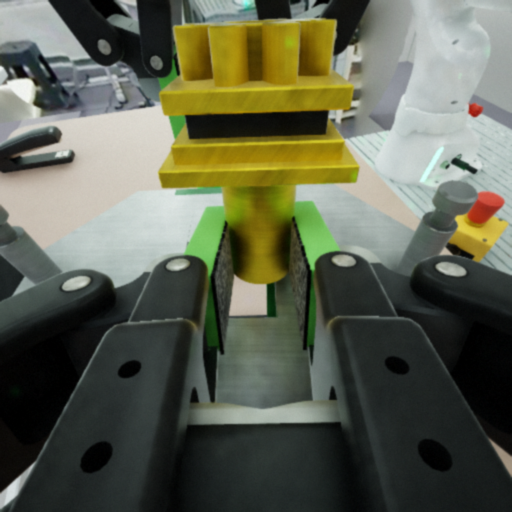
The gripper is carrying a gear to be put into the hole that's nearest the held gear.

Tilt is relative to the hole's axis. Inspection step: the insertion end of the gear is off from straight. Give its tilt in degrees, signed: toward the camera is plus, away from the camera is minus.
9°

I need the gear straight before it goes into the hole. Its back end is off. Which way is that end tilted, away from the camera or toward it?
Away from the camera.

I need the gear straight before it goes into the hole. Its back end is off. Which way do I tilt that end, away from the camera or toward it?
Toward the camera.

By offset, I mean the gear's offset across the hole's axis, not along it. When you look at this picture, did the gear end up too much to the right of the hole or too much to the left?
right

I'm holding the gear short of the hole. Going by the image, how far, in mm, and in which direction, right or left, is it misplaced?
13.1 mm, right

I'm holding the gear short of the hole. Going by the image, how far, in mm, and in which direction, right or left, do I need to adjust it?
13.1 mm, left

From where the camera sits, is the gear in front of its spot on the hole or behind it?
in front

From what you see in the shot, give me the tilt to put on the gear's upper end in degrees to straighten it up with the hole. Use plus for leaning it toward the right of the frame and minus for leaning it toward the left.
-2°
